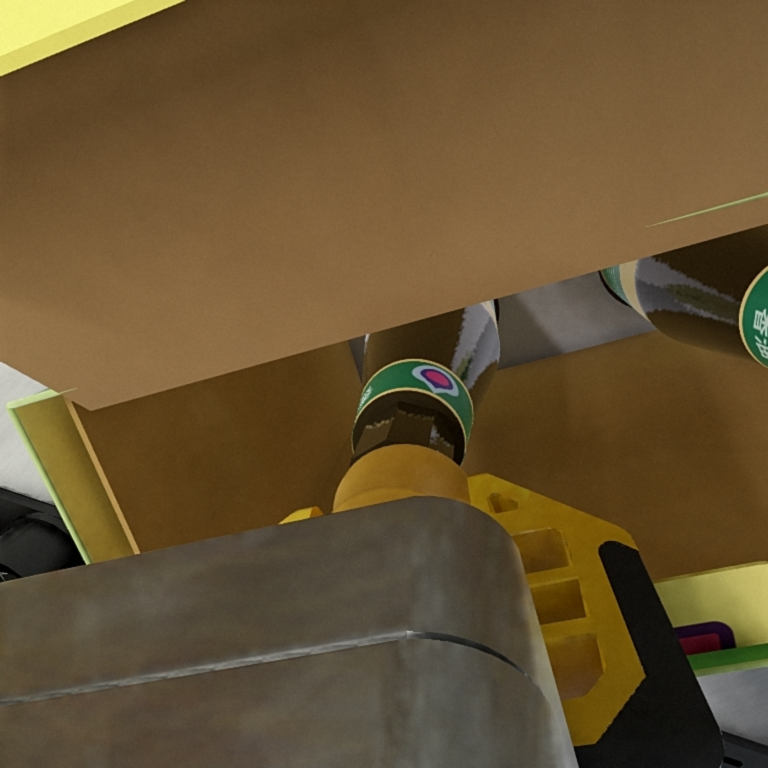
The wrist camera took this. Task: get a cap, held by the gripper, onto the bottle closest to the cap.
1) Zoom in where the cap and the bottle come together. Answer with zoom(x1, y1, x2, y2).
zoom(260, 330, 520, 590)
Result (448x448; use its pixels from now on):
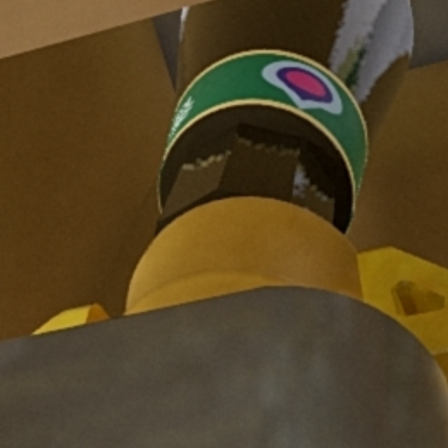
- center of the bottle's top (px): [234, 276]
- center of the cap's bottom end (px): [253, 311]
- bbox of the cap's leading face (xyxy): [130, 195, 378, 420]
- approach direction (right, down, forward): [0.13, -0.29, 0.95]
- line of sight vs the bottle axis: 27°
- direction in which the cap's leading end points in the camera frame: [0.12, -0.29, 0.95]

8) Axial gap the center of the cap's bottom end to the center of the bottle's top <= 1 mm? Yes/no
no
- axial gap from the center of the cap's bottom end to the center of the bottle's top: 16 mm
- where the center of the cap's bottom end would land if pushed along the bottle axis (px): [264, 261]

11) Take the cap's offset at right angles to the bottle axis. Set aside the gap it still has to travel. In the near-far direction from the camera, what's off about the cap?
It's too near the camera.
